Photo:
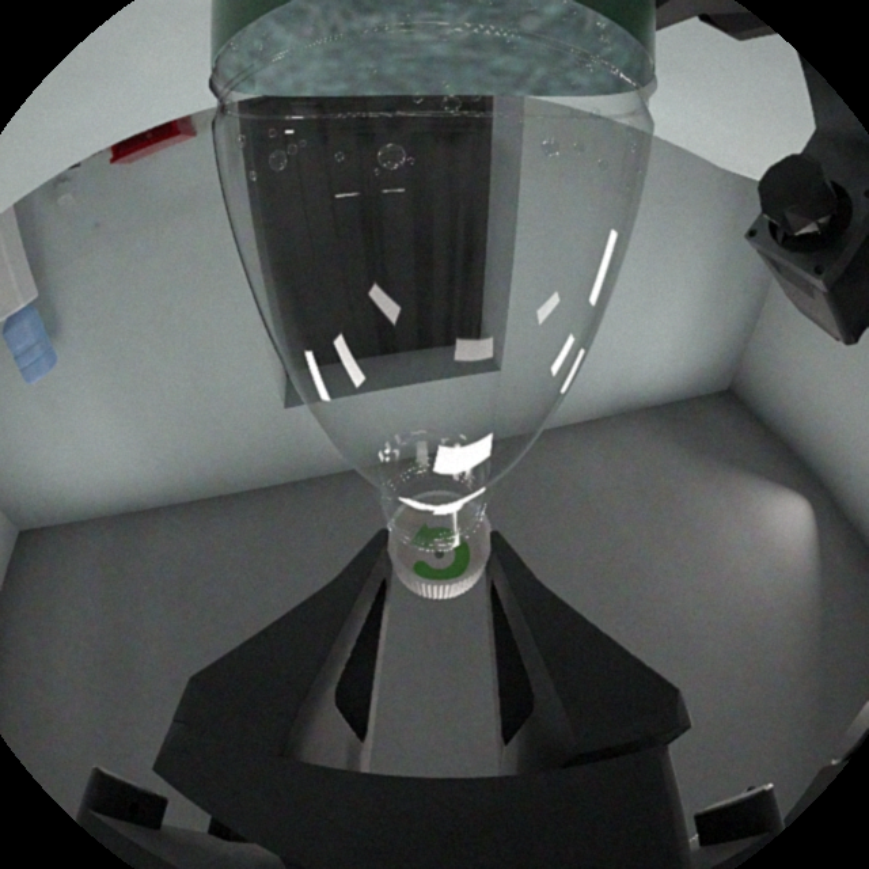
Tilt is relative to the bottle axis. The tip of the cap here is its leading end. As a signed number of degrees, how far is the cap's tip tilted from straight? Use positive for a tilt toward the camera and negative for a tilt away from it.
+6.5°
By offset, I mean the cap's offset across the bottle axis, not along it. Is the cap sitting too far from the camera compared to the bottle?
No
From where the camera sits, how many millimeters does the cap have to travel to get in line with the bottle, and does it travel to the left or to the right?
1.9 mm, to the left
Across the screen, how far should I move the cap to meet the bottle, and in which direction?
1.9 mm to the left
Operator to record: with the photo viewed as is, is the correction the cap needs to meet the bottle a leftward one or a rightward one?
Leftward
